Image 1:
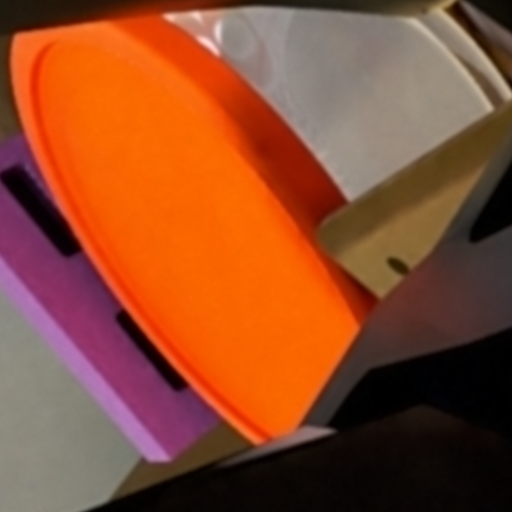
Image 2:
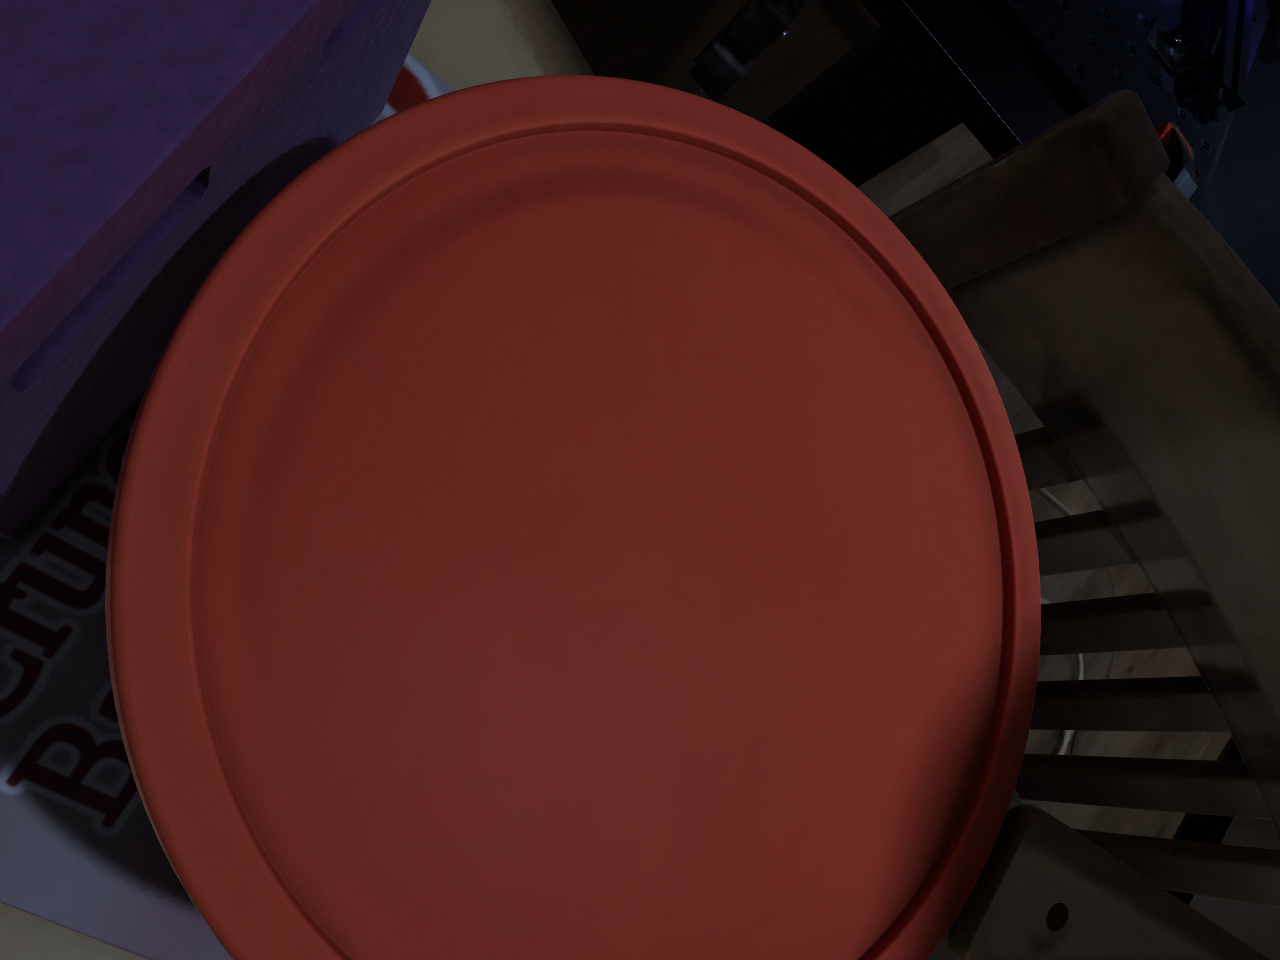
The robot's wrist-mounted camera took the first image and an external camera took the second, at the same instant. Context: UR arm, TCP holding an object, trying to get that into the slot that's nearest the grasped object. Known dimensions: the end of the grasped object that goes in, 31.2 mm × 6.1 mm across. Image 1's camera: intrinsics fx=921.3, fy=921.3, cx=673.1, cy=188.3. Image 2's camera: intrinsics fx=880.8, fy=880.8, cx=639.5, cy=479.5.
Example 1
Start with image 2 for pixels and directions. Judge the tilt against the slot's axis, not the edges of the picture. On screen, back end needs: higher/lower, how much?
Lower, 4°

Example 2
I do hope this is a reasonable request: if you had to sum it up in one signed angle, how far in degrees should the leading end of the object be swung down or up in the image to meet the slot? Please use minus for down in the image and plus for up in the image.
+4°
